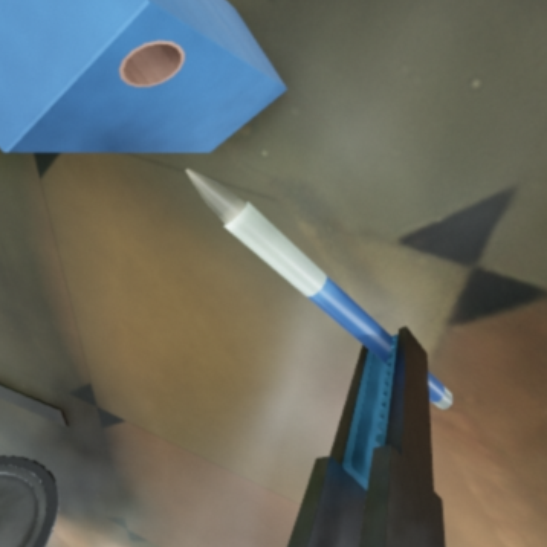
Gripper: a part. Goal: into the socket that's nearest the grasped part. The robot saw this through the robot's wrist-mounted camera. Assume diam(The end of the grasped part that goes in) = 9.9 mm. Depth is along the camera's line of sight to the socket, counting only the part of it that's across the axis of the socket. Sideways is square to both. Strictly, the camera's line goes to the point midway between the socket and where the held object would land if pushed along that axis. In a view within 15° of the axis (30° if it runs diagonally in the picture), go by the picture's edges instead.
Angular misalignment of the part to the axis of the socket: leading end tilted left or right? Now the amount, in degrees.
11° left
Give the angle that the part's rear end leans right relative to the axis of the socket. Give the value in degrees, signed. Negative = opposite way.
11
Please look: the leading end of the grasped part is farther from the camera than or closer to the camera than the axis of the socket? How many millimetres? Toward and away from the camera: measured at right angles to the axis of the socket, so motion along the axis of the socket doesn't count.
1.9 mm closer
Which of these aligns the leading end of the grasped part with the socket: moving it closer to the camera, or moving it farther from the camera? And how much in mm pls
1.9 mm farther
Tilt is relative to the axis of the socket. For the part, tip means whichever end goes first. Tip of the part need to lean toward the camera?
No
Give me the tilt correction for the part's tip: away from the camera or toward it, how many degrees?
Away from the camera, 14°
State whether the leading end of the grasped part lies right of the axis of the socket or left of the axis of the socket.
left
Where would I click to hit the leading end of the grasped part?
(186, 169)
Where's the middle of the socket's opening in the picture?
(153, 65)
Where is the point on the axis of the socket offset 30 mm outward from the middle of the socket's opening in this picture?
(225, 162)
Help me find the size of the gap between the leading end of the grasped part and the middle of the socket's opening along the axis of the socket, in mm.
27.1
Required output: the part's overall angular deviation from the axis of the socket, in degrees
18
